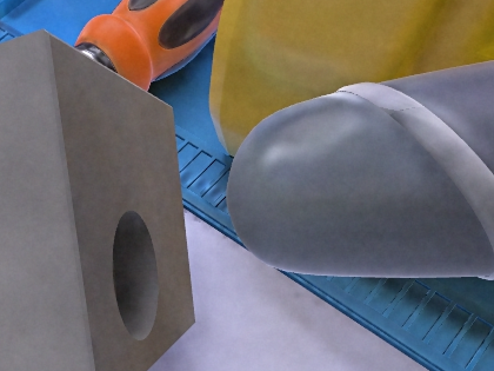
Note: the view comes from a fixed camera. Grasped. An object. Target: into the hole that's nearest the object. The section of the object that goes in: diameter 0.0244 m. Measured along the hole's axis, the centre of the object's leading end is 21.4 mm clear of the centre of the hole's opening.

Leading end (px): (232, 197)
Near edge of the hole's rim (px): (113, 282)
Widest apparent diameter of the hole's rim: 130 px
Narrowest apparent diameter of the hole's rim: 45 px
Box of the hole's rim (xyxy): [112, 210, 158, 340]
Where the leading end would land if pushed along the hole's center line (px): (109, 215)
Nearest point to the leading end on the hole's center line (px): (247, 265)

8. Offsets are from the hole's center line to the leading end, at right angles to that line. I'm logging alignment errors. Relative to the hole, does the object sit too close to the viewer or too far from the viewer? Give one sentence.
It sits too close to the viewer.

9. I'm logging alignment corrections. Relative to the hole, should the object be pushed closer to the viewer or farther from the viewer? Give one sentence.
It should be pushed farther from the viewer.

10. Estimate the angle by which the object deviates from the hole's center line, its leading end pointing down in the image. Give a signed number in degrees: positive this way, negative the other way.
-3.1

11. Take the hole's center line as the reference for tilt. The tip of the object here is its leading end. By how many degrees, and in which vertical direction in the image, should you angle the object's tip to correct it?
3.1° down

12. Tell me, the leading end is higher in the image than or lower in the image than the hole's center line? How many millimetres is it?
Higher, 11.8 mm

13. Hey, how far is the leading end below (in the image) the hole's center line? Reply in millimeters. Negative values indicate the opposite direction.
-11.8

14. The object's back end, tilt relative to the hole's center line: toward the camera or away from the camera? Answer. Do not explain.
Toward

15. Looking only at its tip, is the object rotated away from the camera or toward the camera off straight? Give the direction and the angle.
Away from the camera, 8.3°
